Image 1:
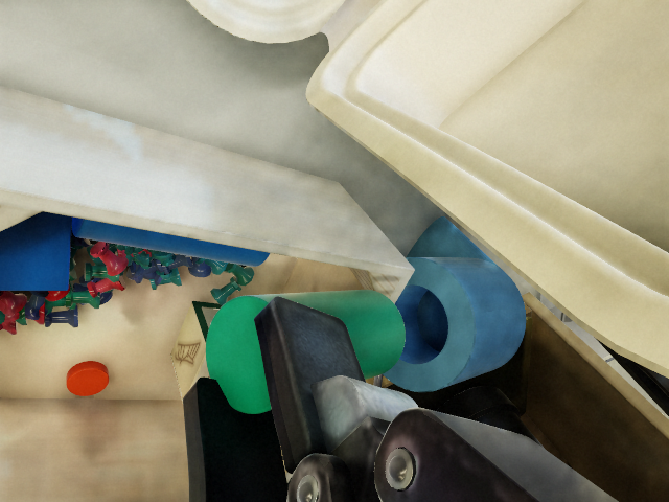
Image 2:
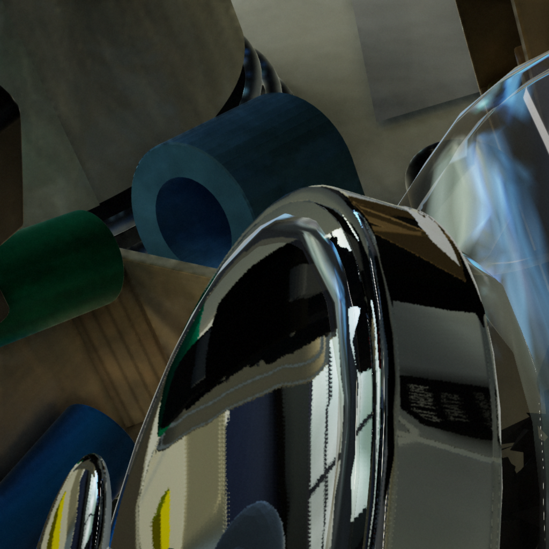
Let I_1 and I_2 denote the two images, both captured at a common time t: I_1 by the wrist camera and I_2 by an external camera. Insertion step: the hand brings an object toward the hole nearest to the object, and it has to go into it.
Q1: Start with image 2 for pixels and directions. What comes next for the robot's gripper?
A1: Swing the object's back end 6° down in the image, pivoting on its leading end. Move the object 5.5 mm down in the image and 1.6 mm toward the camera. Then push it straight in.
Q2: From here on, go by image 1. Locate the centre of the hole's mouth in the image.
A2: (412, 324)
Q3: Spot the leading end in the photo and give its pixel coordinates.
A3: (367, 332)
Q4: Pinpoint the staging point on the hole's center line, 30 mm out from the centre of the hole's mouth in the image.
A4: (365, 332)
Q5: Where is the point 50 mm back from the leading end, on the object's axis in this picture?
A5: (264, 351)
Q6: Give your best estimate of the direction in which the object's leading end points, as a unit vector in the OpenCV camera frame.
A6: [0.55, 0.03, 0.83]
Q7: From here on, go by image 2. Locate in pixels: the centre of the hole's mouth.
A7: (193, 224)
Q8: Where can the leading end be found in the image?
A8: (92, 256)
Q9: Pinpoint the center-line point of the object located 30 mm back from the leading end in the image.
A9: (5, 289)
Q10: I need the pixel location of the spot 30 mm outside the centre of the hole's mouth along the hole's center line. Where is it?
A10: (121, 264)
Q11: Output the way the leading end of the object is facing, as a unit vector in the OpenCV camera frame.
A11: [0.70, -0.29, 0.65]
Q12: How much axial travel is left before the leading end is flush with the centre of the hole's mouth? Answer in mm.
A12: 36.3 mm
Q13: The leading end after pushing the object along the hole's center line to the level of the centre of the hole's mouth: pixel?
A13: (180, 209)
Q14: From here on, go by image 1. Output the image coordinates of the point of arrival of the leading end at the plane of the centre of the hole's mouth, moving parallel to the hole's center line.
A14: (426, 322)
